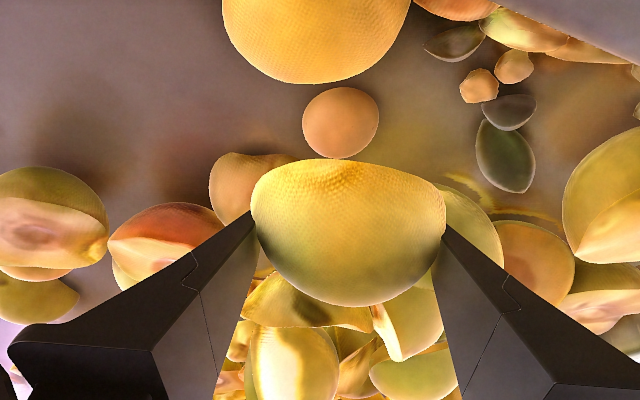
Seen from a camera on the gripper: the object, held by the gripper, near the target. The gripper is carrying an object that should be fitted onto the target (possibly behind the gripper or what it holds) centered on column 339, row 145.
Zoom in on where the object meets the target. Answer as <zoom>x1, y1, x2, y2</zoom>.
<zoom>240, 100, 500, 360</zoom>
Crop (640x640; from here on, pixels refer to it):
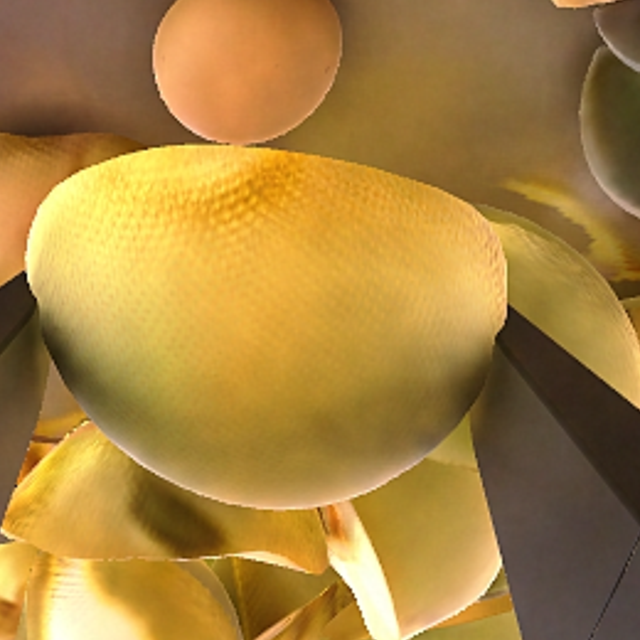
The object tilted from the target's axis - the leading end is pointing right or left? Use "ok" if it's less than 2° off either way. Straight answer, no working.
ok
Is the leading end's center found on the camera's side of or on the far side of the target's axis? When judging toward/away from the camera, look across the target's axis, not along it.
Camera's side
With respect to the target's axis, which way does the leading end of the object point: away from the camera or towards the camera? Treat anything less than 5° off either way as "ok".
ok
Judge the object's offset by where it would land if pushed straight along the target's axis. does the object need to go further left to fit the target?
yes
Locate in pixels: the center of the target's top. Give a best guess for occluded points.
[244, 110]
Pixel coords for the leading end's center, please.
[261, 272]
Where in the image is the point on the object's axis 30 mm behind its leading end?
[252, 480]
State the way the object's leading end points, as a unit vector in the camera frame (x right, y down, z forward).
[0.07, -0.83, 0.55]
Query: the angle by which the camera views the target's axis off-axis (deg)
45°
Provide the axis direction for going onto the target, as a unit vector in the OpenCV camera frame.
[0.06, -0.79, 0.61]
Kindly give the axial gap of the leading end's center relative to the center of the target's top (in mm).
33.3 mm
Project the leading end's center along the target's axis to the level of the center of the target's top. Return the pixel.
[265, 99]
